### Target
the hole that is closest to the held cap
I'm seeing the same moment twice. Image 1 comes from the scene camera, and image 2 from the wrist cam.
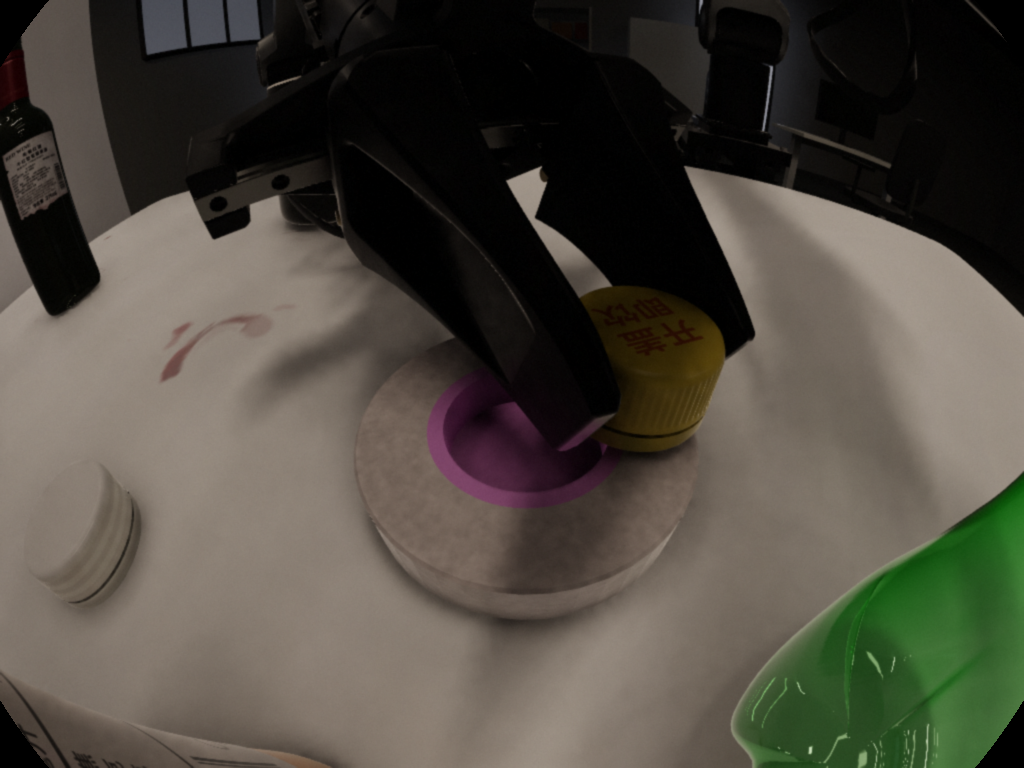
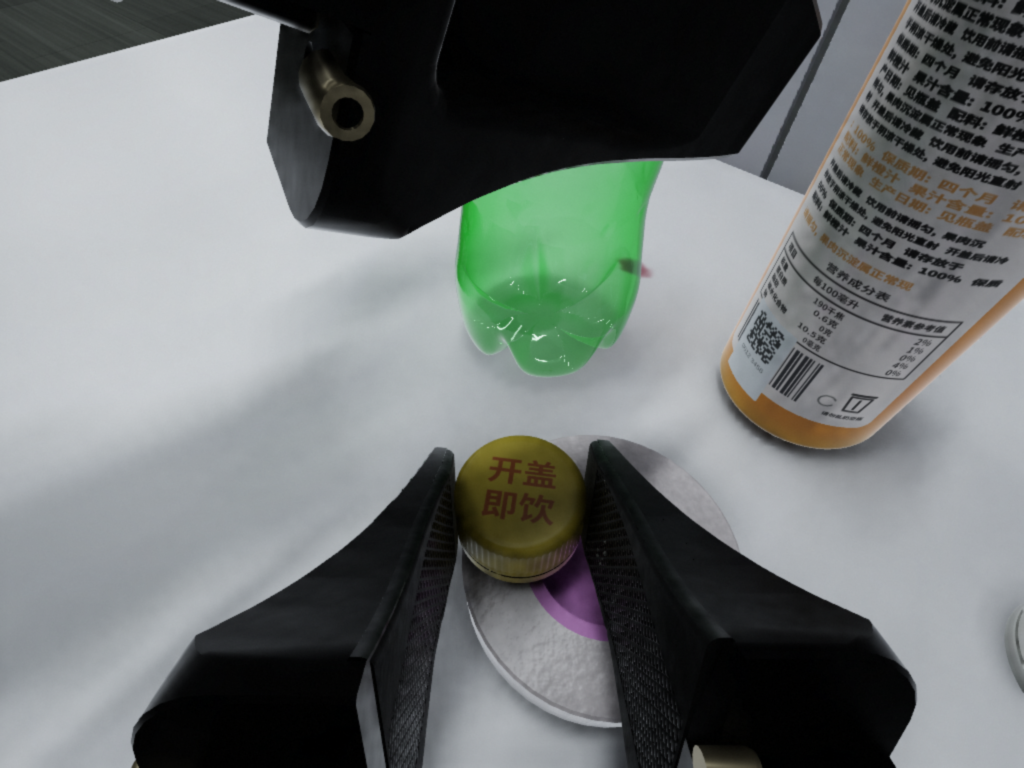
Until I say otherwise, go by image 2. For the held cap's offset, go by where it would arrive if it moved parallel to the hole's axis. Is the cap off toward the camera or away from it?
away
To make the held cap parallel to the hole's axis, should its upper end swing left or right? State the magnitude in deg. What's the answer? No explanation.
1° right
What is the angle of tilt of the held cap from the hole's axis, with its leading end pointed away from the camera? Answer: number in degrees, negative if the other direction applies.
-1
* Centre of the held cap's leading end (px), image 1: [631, 392]
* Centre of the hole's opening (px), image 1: [526, 422]
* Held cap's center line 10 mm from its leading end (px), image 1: [641, 353]
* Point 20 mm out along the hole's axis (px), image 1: [526, 338]
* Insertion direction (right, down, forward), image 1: [0.02, 0.75, 0.67]
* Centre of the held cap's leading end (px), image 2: [519, 520]
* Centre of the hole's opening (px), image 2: [602, 553]
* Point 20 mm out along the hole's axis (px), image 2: [617, 521]
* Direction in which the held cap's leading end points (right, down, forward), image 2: [-0.01, 0.62, 0.78]
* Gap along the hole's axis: 3.7 mm
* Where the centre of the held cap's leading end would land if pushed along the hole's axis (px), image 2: [518, 525]
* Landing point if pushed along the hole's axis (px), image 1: [628, 405]
